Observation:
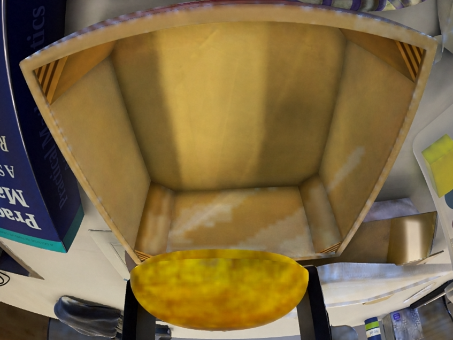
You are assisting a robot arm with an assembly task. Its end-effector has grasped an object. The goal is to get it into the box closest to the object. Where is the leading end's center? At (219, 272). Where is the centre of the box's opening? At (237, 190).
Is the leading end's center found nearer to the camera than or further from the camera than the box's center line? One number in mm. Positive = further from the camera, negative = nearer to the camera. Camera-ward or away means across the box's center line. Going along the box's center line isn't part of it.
23.0
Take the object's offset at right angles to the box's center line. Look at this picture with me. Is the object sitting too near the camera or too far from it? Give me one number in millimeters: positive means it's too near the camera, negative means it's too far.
-23.0 mm
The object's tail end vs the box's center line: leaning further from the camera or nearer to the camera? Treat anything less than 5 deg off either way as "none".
Further
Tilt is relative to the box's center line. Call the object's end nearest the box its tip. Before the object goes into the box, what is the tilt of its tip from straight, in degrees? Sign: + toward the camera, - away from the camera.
+11.0°
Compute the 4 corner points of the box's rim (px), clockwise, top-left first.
(30, 69), (427, 49), (335, 254), (140, 262)
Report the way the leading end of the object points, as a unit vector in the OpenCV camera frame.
[0.00, -0.88, 0.48]
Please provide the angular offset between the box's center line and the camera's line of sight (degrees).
46.8
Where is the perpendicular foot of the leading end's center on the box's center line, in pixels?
(240, 244)
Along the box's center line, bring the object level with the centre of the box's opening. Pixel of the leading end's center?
(219, 224)
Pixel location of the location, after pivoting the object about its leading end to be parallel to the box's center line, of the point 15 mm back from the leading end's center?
(218, 307)
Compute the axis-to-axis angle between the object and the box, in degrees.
11.0
